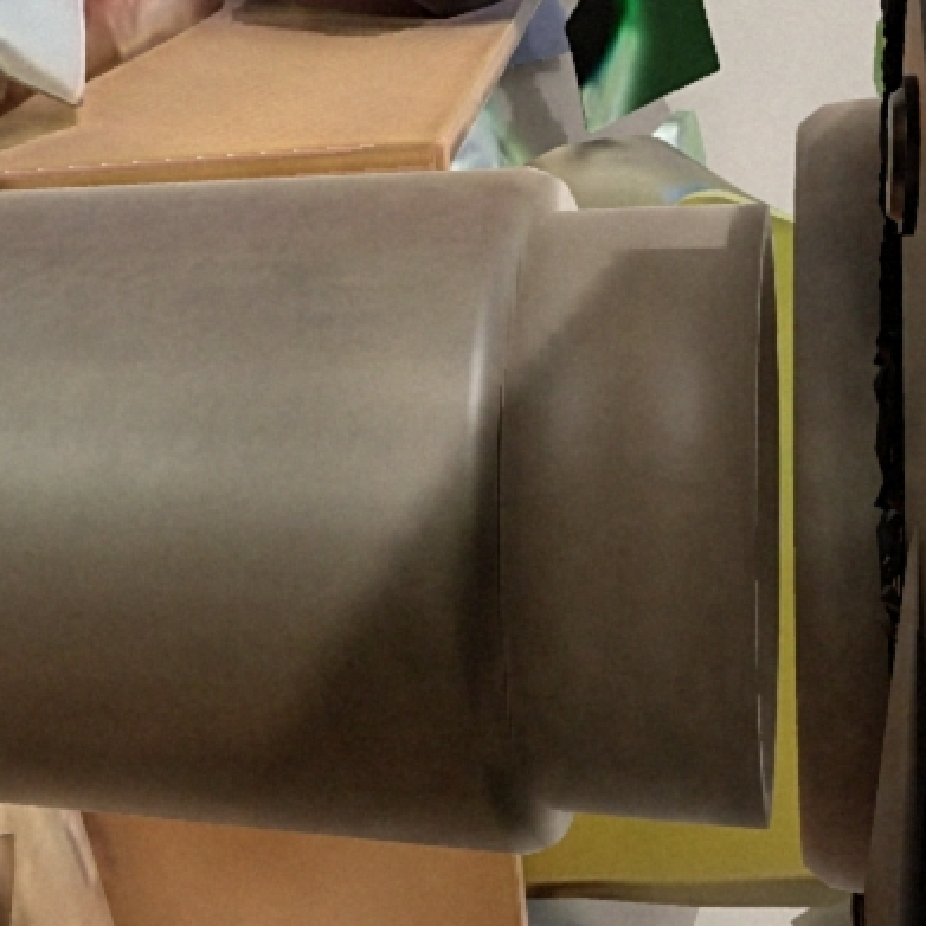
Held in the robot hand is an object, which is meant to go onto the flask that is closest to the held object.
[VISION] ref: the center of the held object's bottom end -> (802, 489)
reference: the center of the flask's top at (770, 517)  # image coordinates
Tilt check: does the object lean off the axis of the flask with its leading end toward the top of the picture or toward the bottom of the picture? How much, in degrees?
0.3° down
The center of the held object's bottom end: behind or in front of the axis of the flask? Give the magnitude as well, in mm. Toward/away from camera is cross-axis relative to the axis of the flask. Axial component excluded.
Can't tell exactly from this view: somewhere between 13 mm in front and 7 mm behind. I'd look again from closer, or from another side.
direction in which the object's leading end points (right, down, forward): [-0.95, 0.01, 0.32]
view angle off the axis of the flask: 87.7°
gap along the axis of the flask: 3 mm
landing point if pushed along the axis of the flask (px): (766, 488)
